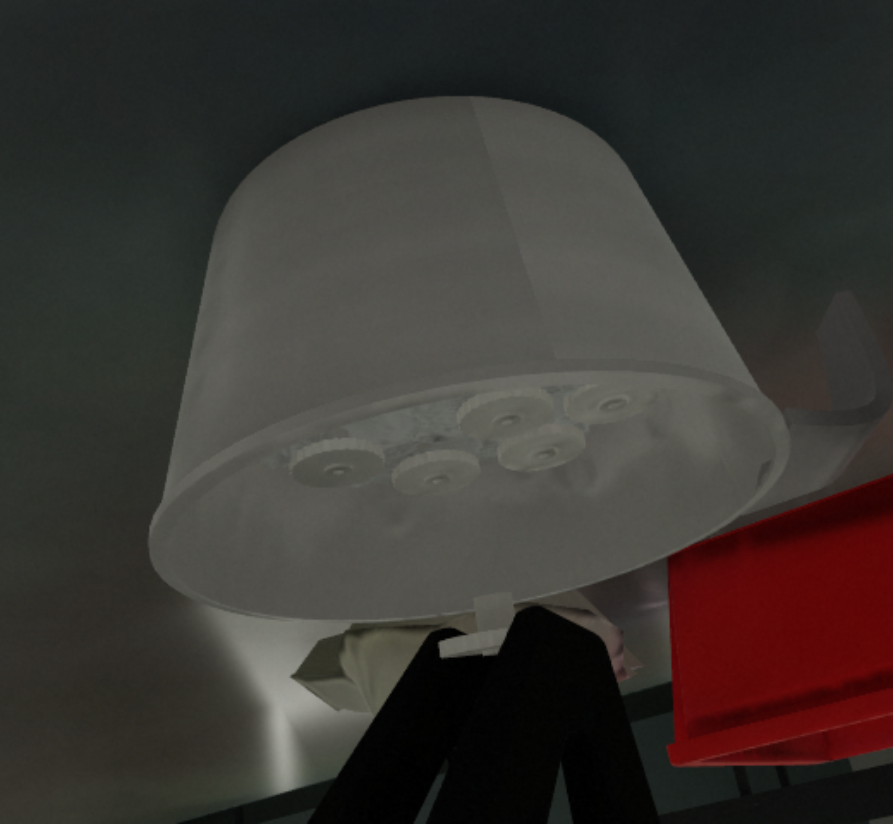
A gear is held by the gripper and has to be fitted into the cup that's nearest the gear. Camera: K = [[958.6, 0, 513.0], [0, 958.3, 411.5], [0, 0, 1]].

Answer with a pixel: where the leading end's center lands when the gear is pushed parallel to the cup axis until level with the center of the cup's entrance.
(477,508)
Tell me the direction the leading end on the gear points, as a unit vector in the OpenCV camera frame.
[-0.15, -0.95, 0.28]
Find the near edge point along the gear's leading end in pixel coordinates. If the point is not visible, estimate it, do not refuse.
(492,593)
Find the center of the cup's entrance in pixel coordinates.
(482,530)
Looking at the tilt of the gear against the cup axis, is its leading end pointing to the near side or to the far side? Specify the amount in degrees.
near side, 9°
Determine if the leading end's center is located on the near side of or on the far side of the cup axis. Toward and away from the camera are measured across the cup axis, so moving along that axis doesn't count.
near side
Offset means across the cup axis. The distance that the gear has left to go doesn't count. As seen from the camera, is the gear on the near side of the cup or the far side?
near
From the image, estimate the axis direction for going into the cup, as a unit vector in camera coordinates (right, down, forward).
[-0.18, -0.88, 0.43]
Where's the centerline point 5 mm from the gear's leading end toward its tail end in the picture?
(498,633)
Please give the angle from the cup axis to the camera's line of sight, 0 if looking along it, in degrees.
71°
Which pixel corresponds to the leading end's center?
(492,595)
